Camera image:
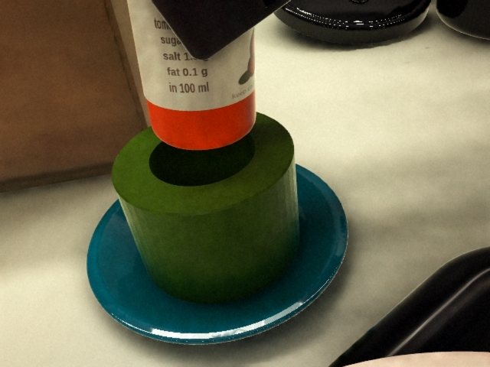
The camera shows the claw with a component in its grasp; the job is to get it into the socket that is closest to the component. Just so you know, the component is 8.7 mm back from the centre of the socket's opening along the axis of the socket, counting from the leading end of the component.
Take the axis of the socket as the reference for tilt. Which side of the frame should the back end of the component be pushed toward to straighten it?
Left

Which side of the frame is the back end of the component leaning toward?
Right

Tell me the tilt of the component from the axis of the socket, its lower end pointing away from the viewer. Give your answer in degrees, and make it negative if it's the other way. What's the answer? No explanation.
-1.8

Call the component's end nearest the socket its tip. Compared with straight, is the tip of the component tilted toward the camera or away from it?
The tip is tilted 1.8° toward the camera.

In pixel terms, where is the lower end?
[204, 127]

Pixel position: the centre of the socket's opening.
[202, 152]

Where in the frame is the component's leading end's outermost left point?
[154, 133]

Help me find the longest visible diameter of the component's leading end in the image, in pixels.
98

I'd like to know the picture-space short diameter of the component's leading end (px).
47

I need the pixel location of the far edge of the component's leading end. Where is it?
[199, 106]

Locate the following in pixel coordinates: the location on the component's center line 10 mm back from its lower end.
[201, 99]

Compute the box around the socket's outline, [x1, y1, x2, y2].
[149, 124, 255, 186]

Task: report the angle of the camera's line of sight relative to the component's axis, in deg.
61.8

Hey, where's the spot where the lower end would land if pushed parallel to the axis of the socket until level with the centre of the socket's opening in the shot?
[208, 149]
